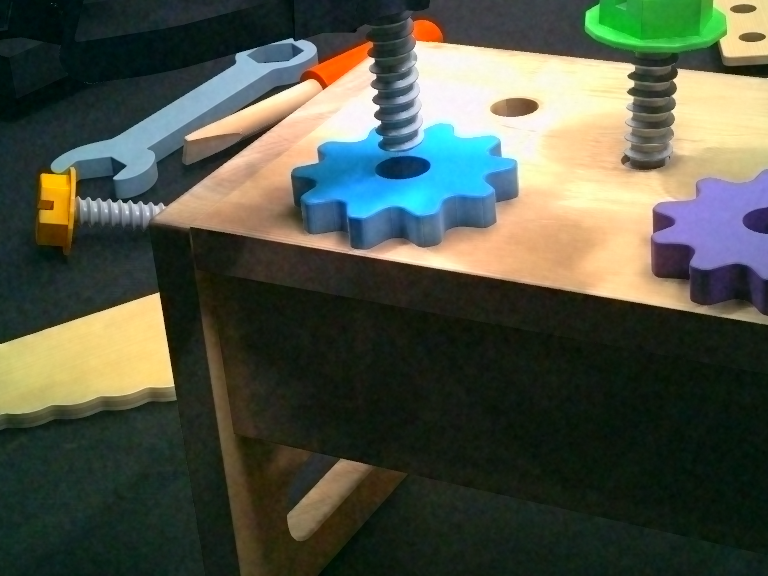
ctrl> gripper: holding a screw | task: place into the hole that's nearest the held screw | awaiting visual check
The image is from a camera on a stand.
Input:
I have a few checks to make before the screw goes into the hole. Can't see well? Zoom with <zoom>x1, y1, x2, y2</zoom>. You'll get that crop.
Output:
<zoom>290, 10, 570, 290</zoom>
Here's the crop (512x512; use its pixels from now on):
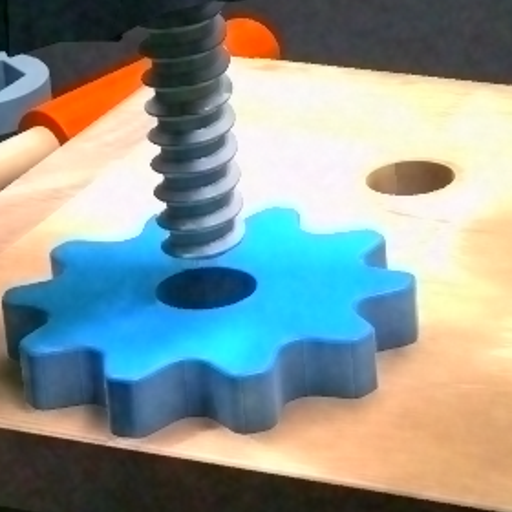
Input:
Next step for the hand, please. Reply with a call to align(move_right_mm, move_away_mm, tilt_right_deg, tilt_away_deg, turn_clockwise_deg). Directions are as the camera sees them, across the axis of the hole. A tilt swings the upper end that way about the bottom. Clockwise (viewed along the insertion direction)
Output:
align(-0.1, 0.0, 0, 4, 0)
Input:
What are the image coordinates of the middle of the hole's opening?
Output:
[205, 287]
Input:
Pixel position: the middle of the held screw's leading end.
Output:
[202, 247]
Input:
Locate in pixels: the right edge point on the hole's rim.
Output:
[256, 282]
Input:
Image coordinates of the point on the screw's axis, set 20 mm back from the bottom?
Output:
[189, 107]
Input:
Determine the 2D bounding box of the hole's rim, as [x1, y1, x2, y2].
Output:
[155, 266, 256, 309]
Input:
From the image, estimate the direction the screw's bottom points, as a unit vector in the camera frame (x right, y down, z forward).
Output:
[0.09, 0.85, 0.52]
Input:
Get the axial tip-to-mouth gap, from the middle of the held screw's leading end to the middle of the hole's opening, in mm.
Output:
5.7
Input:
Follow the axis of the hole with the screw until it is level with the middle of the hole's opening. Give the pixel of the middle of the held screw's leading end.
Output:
[206, 287]
